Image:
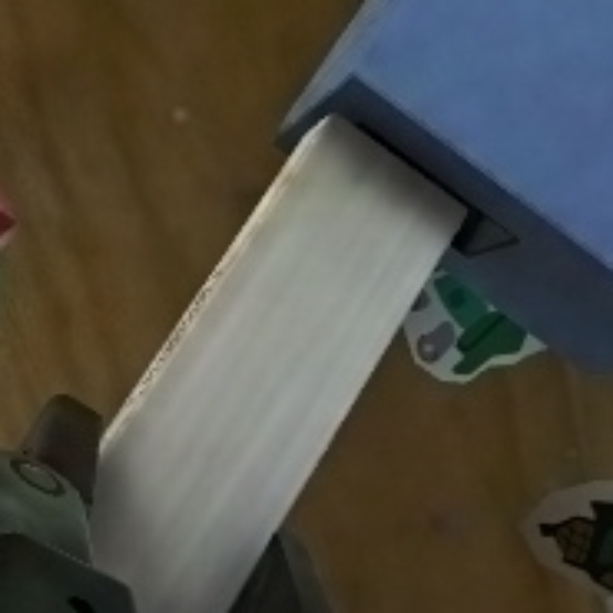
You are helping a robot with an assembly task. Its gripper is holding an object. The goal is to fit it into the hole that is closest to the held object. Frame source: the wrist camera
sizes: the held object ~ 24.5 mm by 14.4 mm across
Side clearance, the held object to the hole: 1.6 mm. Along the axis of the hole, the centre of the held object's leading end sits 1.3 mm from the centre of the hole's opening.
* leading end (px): (386, 169)
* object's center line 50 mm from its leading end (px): (198, 464)
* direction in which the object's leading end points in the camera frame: [0.52, -0.79, 0.31]
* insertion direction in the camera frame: [0.52, -0.79, 0.32]
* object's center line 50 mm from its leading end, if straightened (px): (199, 464)
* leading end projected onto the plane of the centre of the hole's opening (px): (390, 162)

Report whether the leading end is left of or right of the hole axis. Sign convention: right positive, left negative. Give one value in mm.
-5.8

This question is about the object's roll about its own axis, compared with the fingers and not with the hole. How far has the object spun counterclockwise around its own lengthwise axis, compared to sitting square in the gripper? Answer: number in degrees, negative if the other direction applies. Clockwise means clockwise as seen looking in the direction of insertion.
2

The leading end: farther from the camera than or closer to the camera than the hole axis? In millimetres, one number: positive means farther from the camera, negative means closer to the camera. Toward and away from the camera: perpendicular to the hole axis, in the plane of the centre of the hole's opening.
-4.9

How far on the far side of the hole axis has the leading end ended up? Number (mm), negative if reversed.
-4.9

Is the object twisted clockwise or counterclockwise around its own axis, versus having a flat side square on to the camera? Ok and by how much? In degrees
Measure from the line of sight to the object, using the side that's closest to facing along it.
clockwise, 10°
